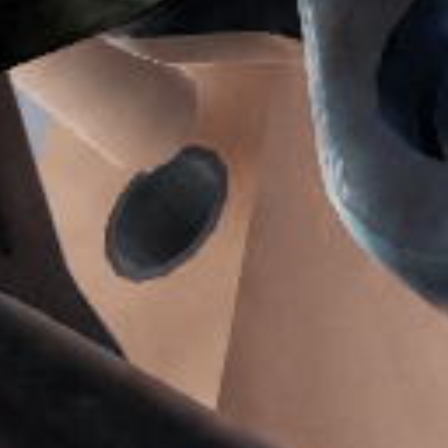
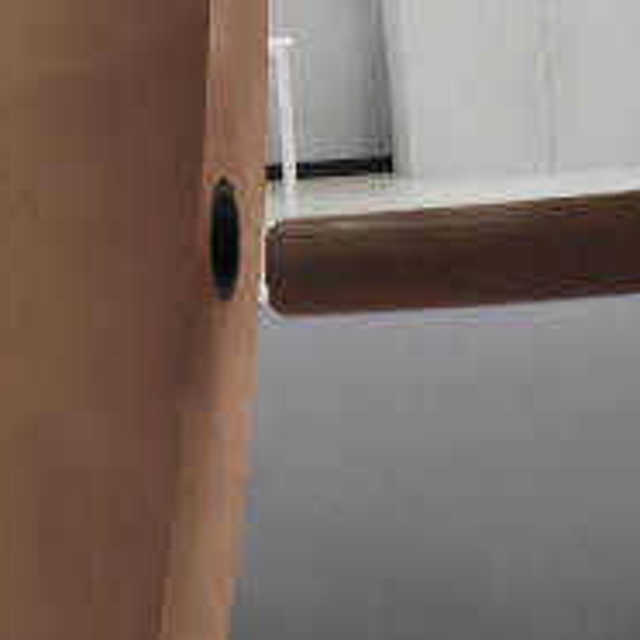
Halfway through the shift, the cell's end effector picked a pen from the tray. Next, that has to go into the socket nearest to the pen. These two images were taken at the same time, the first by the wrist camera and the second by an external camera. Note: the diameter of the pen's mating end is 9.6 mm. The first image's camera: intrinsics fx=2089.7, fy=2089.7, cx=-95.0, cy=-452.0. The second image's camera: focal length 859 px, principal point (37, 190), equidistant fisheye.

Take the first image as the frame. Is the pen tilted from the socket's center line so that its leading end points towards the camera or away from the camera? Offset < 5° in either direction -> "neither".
neither
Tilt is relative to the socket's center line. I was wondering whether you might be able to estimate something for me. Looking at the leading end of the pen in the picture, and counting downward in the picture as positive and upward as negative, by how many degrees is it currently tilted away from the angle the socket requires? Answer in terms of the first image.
-4°
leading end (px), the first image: (162, 125)
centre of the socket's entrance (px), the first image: (165, 212)
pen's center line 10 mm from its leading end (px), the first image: (82, 60)
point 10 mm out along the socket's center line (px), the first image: (90, 142)
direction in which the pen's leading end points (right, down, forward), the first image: [0.69, 0.63, 0.36]
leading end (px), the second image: (271, 269)
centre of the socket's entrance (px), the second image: (225, 240)
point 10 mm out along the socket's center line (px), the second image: (321, 238)
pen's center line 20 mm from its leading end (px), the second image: (478, 255)
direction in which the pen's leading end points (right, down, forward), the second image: [-0.90, 0.08, 0.42]
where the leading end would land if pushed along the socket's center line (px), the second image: (214, 269)
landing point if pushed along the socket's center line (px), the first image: (203, 165)
